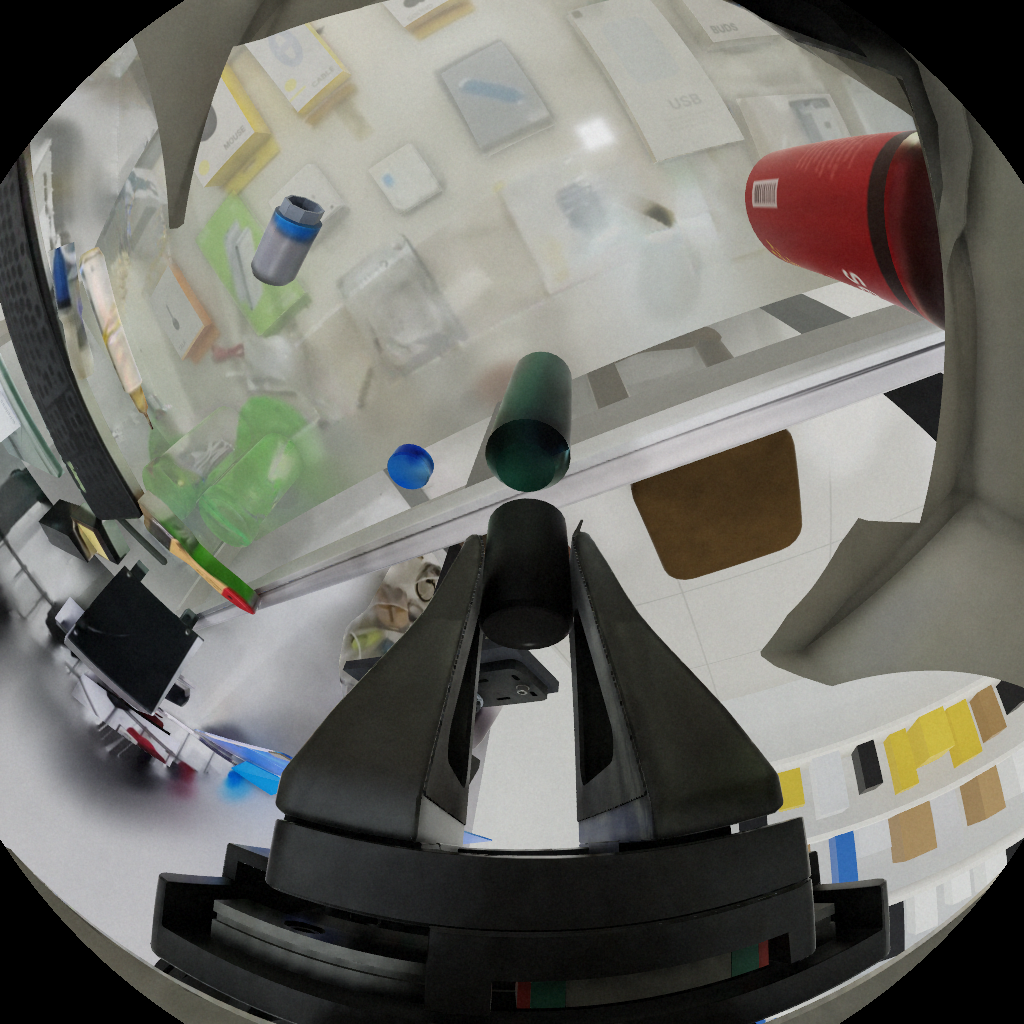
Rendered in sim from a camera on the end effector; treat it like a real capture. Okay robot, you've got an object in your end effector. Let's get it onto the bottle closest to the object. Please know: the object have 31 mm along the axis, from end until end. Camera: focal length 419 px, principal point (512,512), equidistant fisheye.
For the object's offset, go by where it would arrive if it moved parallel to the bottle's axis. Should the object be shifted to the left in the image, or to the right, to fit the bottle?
It should be shifted to the left.
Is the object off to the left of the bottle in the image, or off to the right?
It's off to the right.
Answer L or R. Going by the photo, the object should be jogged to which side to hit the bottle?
L
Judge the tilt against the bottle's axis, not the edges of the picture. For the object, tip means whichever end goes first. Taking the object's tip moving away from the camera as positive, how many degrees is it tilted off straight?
-3°
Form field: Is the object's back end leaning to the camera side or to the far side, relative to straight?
The back end leans 3° to the far side.
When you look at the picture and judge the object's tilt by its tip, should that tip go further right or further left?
The tip should go further right.
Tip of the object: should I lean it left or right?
Right.
